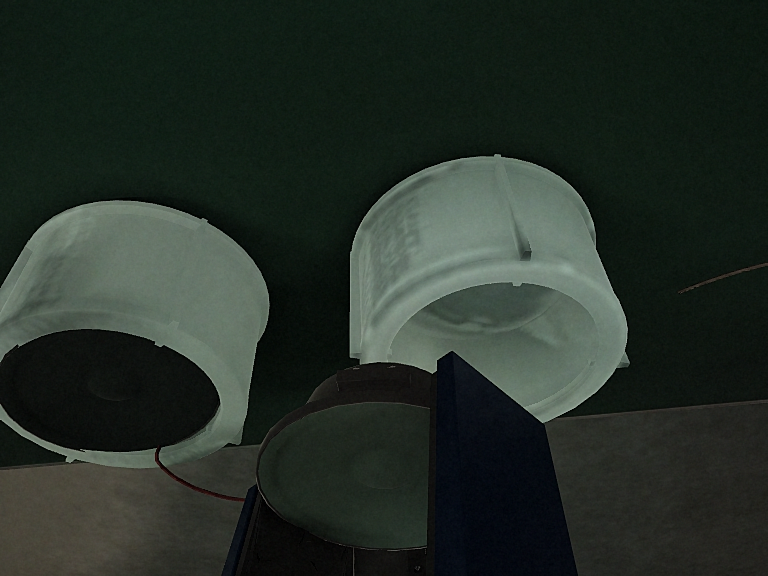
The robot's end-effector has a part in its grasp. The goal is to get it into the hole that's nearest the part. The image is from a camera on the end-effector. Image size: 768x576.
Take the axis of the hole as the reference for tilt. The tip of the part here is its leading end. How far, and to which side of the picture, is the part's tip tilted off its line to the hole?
3° to the right
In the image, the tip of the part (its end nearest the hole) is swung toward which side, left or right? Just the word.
right
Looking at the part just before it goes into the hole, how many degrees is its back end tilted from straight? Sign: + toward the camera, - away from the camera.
+4°
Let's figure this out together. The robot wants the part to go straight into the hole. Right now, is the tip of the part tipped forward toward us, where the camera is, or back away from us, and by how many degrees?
Back away from us, 4 degrees.
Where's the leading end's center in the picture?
[386, 409]
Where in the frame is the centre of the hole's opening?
[492, 361]
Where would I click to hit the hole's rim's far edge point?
[494, 422]
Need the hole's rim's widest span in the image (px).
215 px
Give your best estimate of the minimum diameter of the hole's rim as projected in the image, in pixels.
135 px
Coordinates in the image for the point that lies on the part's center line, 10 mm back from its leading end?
[384, 446]
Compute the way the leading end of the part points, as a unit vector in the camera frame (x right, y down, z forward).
[0.03, -0.63, 0.77]
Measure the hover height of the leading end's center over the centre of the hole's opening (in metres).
0.0112 m
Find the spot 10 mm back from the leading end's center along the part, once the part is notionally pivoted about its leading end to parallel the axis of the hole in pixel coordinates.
[388, 448]
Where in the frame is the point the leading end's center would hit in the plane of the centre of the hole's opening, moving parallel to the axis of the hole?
[384, 370]
